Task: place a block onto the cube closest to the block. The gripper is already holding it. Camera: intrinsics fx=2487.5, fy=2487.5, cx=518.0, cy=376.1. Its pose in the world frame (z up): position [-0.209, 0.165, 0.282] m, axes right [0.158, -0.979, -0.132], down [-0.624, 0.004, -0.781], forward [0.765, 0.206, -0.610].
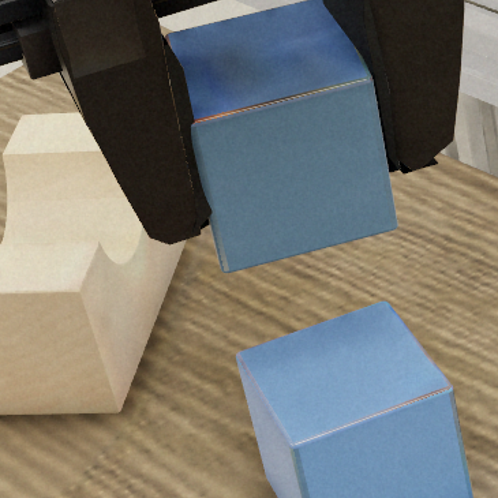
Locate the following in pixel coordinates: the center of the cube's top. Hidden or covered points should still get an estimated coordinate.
(341, 368)

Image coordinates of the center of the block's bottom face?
(294, 206)

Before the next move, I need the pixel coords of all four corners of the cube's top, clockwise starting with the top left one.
(232, 351), (389, 295), (454, 386), (289, 448)

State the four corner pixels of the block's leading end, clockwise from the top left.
(193, 182), (361, 140), (401, 231), (223, 276)

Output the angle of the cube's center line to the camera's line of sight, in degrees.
53°

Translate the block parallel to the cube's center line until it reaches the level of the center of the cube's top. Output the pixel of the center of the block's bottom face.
(323, 333)

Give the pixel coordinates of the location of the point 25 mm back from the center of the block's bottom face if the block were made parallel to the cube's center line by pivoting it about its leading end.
(265, 78)

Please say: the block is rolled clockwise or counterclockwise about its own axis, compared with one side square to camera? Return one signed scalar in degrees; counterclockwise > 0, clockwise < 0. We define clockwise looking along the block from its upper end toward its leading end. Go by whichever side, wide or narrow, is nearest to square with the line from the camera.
5

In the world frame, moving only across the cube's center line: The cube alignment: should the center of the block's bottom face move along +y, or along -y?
-y

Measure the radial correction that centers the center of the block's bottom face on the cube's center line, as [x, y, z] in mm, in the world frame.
[-9.9, -5.5, 0.0]

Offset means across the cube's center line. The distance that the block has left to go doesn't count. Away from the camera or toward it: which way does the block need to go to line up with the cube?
toward

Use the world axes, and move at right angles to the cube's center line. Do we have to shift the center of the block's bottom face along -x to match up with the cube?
Yes

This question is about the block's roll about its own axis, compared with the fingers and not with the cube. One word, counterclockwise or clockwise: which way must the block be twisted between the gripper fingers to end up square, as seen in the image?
counterclockwise

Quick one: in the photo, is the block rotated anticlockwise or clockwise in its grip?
It's rotated clockwise in its grip.

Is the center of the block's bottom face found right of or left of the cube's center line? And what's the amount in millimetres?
Left, 1.7 mm

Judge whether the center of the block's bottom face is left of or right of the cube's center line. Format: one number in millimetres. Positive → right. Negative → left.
-1.7

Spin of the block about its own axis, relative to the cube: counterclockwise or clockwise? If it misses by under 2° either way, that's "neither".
Clockwise

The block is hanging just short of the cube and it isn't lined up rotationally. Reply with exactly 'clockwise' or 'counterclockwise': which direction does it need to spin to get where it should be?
counterclockwise

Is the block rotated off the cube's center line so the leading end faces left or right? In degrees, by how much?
Left, 1°
